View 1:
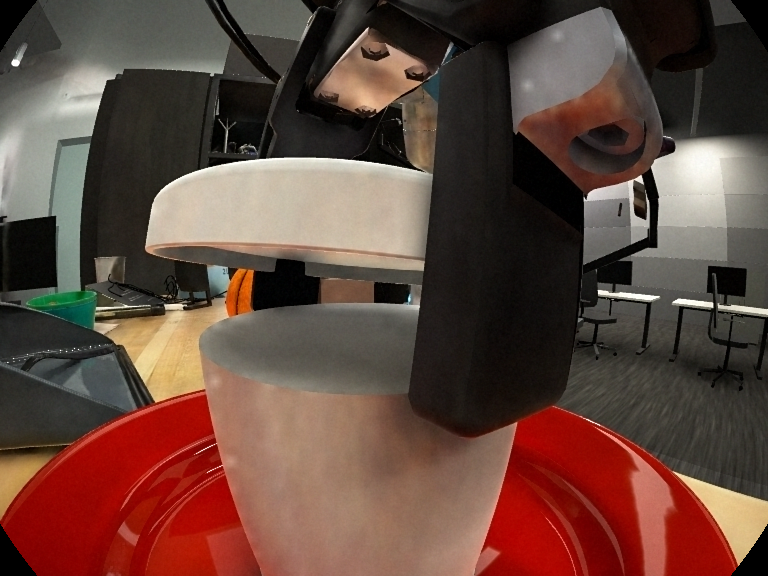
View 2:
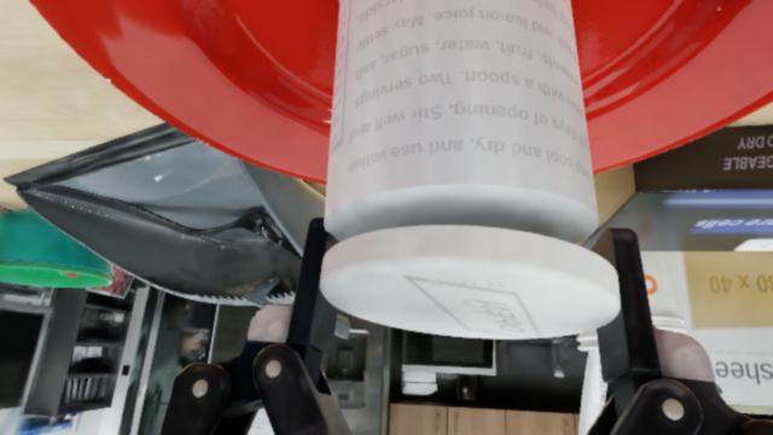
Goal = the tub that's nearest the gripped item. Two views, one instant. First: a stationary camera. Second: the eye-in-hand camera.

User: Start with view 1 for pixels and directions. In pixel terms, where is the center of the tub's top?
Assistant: (363, 325)
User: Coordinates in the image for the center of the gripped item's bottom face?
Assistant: (343, 274)
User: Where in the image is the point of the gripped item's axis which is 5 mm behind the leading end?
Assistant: (346, 251)
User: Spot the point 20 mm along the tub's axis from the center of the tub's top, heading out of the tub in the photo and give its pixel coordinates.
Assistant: (364, 238)
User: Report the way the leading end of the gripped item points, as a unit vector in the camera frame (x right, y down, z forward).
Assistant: [-0.09, 1.00, -0.02]
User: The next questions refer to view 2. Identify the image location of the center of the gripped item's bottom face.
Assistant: (461, 280)
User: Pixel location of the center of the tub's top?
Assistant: (455, 234)
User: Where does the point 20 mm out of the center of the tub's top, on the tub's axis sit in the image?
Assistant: (456, 306)
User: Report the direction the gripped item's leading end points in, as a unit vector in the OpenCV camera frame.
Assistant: [0.11, -0.90, 0.41]
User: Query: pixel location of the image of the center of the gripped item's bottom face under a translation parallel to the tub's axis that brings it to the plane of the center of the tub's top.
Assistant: (460, 240)
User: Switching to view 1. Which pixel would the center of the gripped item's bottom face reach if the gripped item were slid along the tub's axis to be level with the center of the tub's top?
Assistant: (343, 330)
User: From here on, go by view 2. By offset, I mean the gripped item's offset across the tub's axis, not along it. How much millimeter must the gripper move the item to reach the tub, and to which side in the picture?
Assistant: 2 mm to the left
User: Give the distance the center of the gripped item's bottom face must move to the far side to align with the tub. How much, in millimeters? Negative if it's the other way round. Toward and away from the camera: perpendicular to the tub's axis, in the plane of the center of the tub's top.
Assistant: -6
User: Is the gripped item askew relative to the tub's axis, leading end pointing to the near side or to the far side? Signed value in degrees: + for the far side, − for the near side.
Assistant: 7
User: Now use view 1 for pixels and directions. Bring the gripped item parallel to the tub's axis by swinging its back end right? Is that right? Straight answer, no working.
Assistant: no
